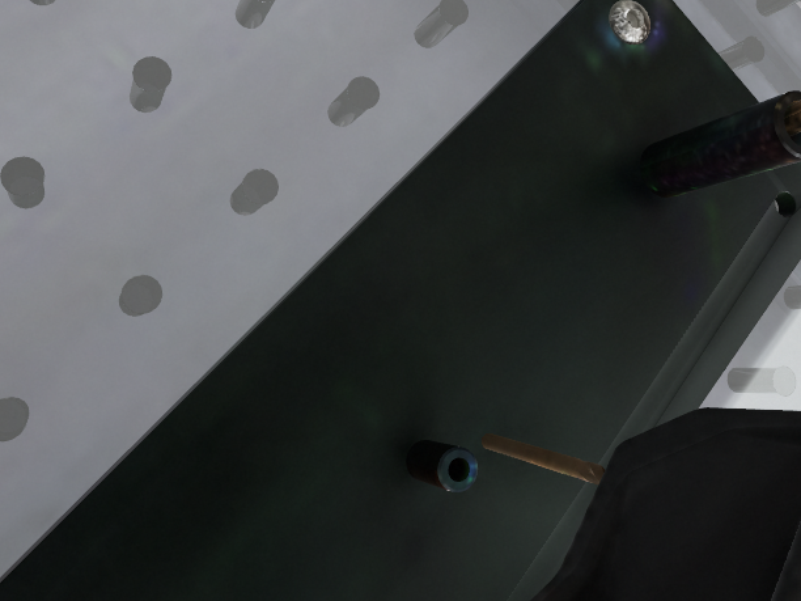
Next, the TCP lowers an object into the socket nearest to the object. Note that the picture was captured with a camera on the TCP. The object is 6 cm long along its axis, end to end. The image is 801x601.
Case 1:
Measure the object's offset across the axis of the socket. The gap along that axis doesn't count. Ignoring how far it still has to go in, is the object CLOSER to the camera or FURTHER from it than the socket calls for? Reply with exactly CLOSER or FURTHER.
FURTHER
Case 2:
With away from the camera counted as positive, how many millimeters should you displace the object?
-3.5 mm
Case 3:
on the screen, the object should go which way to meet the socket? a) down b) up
a
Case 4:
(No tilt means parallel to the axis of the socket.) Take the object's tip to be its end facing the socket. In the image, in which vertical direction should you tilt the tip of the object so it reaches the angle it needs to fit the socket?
Down
